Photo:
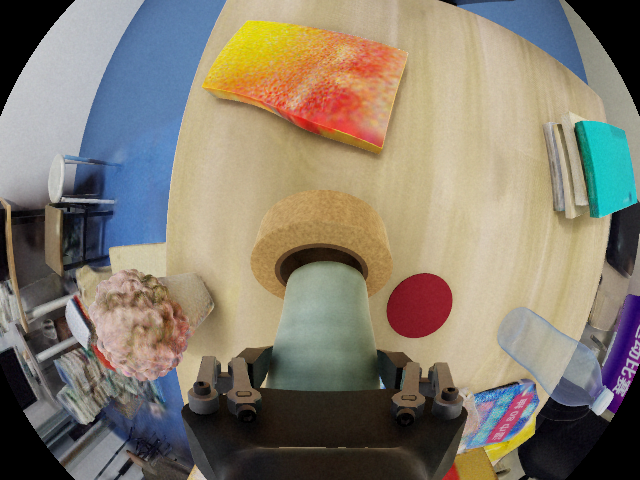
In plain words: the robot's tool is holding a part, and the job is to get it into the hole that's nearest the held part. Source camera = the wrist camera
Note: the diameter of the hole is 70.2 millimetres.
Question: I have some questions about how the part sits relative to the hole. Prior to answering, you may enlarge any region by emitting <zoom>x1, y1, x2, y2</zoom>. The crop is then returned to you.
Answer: <zoom>210, 190, 430, 410</zoom>
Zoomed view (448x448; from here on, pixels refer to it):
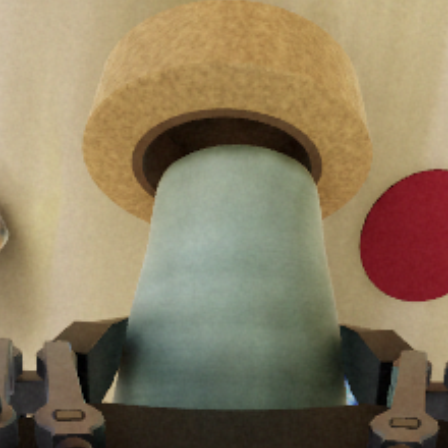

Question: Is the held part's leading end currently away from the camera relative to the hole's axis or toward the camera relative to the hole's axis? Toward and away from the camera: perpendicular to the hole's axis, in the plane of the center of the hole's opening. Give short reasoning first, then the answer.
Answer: Leading end at (237, 187), hole at (226, 173)
Gap along the axis ≈ 2.5 mm
Pushed straight in, it lands at (237, 182)
Its miss has a component of 9.5 px away from the camera
Scale that way ≈ 1.36 px/mm
Offset = 9.5 / 1.36 = 7.0 mm
=> Away
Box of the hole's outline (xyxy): [142, 117, 311, 215]
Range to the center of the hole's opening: 20.0 cm
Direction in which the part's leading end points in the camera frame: [0.04, -0.73, 0.69]
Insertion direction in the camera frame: [0.04, -0.72, 0.69]
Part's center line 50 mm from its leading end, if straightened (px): (234, 299)
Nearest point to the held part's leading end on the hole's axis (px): (226, 178)
